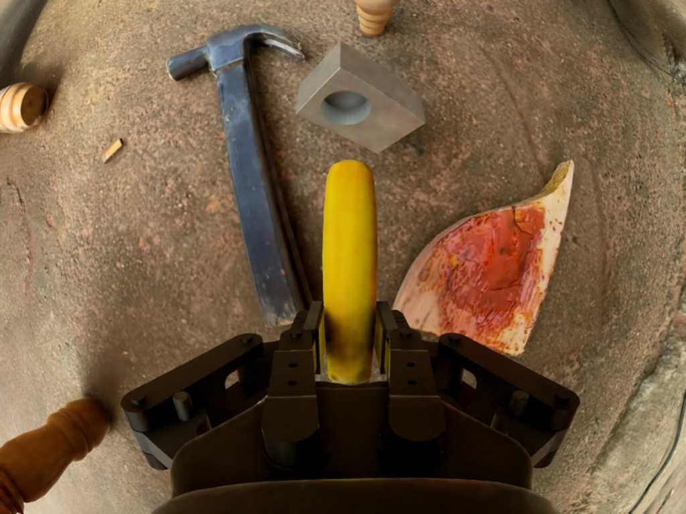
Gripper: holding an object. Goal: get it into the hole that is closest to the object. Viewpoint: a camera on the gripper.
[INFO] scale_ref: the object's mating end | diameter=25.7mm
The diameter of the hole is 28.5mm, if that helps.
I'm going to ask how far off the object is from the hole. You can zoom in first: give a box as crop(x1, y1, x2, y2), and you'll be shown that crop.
crop(170, 50, 490, 370)
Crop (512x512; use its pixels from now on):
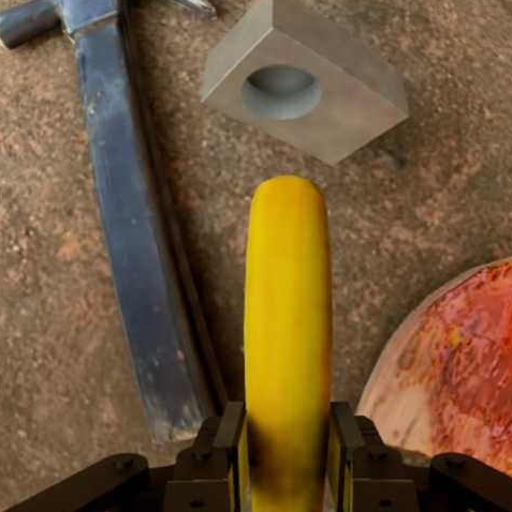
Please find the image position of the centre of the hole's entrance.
(281, 93)
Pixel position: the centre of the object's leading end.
(288, 183)
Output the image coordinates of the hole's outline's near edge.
(281, 64)
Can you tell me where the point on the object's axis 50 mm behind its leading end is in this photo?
(288, 329)
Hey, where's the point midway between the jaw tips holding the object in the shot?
(287, 437)
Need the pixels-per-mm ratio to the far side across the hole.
1.9
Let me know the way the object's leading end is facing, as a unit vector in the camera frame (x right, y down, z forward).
[0.01, -0.99, 0.14]
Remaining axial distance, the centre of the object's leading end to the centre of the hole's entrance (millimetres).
32.6 mm
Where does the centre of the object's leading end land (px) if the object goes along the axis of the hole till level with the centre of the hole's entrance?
(288, 113)
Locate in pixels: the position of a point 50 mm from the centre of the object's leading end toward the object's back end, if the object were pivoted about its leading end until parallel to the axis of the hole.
(289, 323)
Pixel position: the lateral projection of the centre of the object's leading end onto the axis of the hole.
(281, 163)
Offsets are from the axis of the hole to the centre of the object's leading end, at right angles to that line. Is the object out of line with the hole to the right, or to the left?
right
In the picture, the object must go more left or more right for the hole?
More left
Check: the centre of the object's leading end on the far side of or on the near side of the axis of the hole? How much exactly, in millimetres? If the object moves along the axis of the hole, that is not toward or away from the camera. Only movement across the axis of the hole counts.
Far side, 11.0 mm
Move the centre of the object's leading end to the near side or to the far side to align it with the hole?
Near side
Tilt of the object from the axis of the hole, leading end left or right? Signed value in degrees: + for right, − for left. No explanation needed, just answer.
0
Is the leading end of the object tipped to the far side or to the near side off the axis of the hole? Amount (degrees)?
Near side, 10°
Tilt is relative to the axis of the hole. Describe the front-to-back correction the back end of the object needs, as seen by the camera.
Leaning toward the camera
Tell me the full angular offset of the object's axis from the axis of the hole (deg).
10°
